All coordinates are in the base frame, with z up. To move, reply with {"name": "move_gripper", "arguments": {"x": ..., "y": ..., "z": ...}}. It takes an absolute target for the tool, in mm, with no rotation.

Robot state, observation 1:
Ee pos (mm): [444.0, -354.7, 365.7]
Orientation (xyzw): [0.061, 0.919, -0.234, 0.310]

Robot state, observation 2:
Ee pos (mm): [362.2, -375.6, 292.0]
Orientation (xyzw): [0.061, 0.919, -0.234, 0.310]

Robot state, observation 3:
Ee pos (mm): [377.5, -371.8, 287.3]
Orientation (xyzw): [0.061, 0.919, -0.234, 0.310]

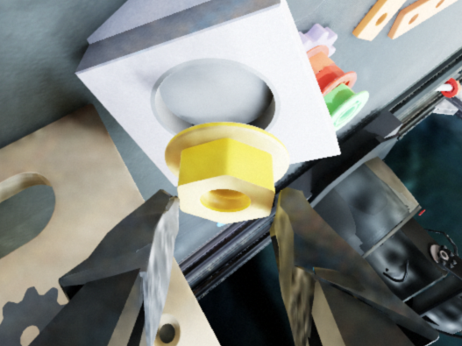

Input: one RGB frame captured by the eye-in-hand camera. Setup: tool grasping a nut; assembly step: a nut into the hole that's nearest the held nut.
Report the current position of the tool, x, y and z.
[377.5, -371.8, 287.3]
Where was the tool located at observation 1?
[444.0, -354.7, 365.7]
